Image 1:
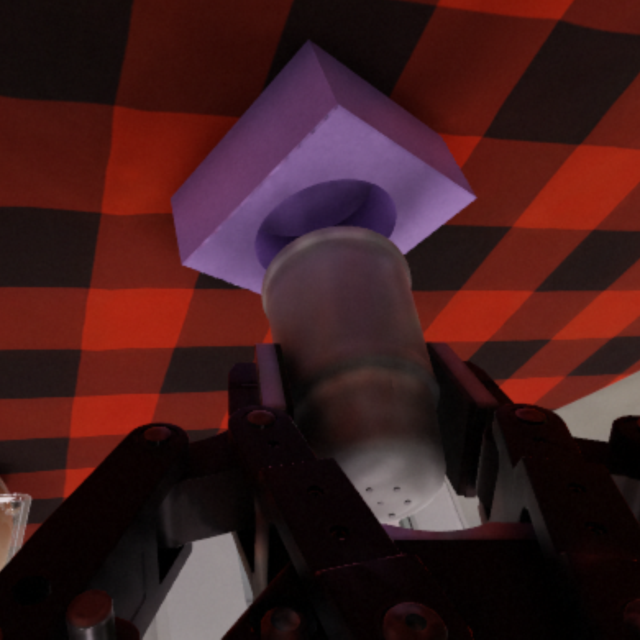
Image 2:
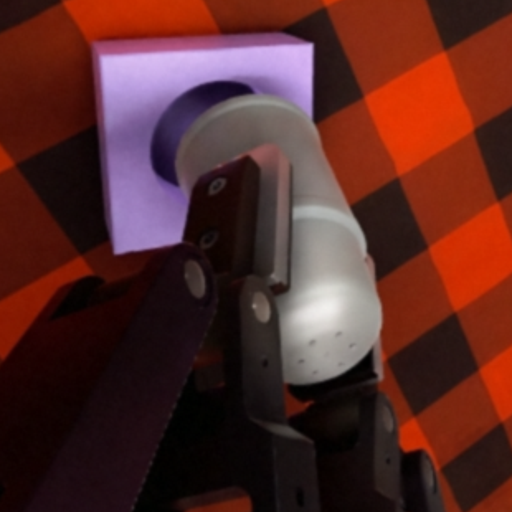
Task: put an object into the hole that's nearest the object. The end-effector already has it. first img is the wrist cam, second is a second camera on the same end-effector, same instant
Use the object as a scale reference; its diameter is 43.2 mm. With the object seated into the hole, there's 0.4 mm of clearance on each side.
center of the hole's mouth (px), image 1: (325, 234)
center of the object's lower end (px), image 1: (334, 286)
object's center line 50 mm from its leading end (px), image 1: (363, 418)
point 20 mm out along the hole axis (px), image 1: (343, 285)
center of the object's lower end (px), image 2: (248, 156)
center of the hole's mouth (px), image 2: (220, 147)
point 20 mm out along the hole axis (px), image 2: (238, 167)
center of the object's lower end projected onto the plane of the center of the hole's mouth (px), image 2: (233, 140)
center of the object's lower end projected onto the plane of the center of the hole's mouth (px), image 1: (320, 245)

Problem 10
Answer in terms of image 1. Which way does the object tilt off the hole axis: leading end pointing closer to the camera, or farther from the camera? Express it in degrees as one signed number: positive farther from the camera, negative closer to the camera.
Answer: 16

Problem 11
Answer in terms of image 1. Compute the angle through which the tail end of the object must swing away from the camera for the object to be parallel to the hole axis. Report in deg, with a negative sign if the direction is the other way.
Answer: 16

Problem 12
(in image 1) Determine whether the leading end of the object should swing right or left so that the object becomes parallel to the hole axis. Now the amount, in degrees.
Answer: left, 4°

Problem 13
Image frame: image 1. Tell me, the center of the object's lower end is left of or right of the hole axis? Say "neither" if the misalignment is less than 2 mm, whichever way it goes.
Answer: left

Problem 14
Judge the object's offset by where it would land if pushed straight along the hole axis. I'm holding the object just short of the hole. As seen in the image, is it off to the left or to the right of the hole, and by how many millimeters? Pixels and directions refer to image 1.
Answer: To the left, 2.6 mm

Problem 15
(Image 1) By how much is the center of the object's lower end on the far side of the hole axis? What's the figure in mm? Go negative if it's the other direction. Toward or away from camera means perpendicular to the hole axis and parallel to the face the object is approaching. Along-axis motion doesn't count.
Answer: 3.8
